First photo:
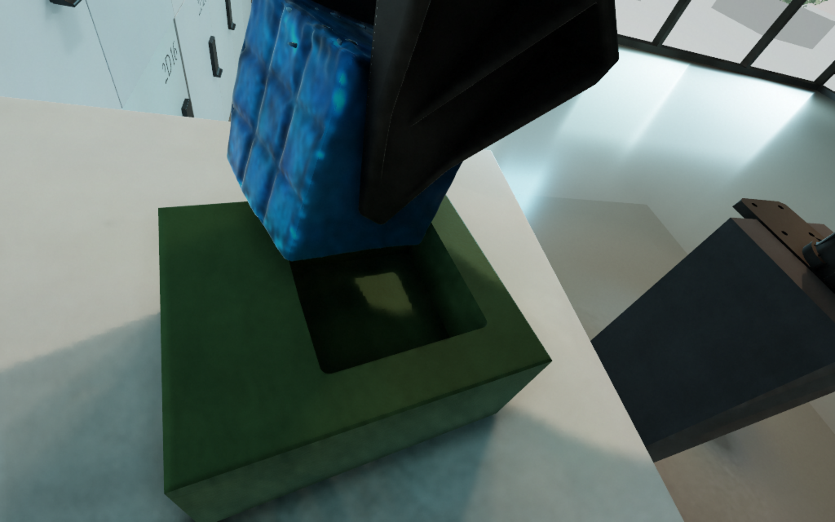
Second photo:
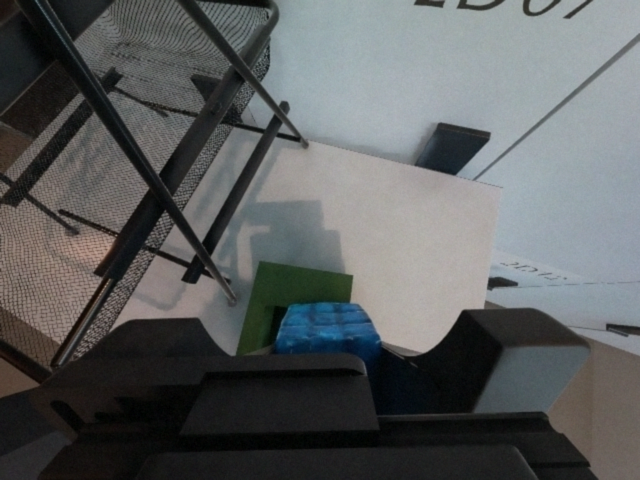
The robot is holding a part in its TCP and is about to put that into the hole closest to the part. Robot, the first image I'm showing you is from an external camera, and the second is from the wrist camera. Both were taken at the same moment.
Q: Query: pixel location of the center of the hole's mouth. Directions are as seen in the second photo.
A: [292, 346]
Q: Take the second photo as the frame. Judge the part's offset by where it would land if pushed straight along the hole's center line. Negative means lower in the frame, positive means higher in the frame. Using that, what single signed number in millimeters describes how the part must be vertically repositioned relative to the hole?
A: -10.2 mm
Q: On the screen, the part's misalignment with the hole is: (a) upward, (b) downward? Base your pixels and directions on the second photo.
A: (a) upward
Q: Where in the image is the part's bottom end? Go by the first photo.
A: [325, 204]
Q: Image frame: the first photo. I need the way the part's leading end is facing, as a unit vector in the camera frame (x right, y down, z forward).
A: [-0.40, 0.75, 0.52]
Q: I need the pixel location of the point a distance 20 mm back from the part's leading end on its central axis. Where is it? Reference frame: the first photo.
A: [340, 158]
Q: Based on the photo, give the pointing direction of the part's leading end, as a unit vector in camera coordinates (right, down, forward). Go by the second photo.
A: [0.00, 0.03, 1.00]
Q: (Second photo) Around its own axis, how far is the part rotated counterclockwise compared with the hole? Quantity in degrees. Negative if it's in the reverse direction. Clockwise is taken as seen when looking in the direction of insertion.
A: 10
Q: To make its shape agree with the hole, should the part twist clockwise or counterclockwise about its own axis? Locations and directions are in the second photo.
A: Clockwise
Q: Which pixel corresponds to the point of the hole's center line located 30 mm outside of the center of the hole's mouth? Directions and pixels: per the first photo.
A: [398, 216]
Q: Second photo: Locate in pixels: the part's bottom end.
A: [325, 336]
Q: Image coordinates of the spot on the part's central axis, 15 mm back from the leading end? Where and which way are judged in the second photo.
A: [326, 346]
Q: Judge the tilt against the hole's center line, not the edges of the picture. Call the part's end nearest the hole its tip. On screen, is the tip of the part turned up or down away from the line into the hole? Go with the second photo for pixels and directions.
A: up
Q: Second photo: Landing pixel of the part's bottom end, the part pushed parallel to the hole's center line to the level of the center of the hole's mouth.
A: [326, 334]
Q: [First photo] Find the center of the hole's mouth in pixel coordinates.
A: [382, 273]
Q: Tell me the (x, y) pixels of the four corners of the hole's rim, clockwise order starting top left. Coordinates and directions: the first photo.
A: [278, 221], [422, 207], [492, 329], [319, 376]
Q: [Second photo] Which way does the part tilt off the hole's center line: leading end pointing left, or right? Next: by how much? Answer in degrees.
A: 5° left
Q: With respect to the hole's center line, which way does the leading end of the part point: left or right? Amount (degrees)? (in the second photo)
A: 5° left
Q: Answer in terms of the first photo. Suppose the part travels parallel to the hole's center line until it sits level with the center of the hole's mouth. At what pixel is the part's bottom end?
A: [323, 224]
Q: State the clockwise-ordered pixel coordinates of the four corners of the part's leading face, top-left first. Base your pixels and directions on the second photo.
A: [289, 303], [359, 301], [362, 370], [291, 372]
